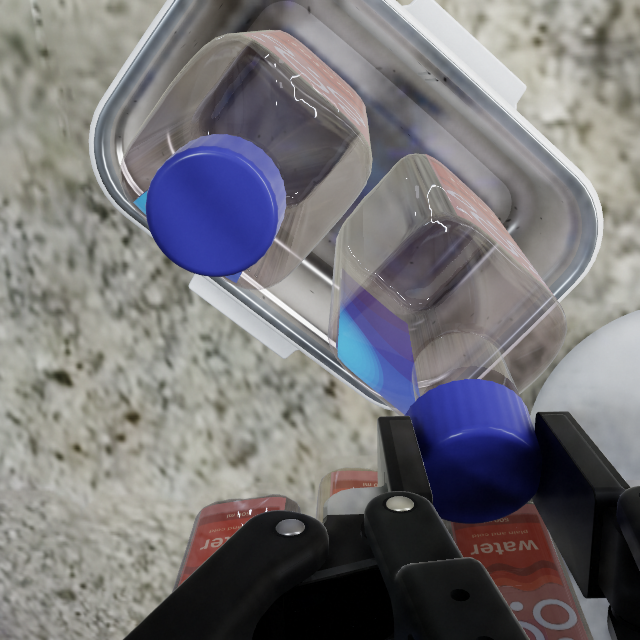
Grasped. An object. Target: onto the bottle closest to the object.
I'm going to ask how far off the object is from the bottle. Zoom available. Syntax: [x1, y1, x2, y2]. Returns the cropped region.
[380, 320, 570, 510]
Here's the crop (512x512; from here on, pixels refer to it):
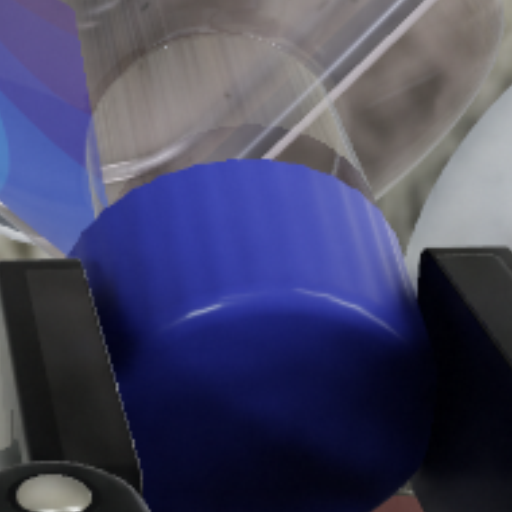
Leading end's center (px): (228, 296)
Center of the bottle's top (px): (241, 250)
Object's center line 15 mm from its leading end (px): (259, 418)
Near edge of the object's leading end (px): (191, 165)
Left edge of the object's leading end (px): (59, 336)
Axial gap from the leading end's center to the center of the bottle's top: 6.6 mm
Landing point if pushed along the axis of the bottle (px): (219, 259)
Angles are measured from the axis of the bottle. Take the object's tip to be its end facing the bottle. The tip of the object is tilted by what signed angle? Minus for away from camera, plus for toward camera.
+12°
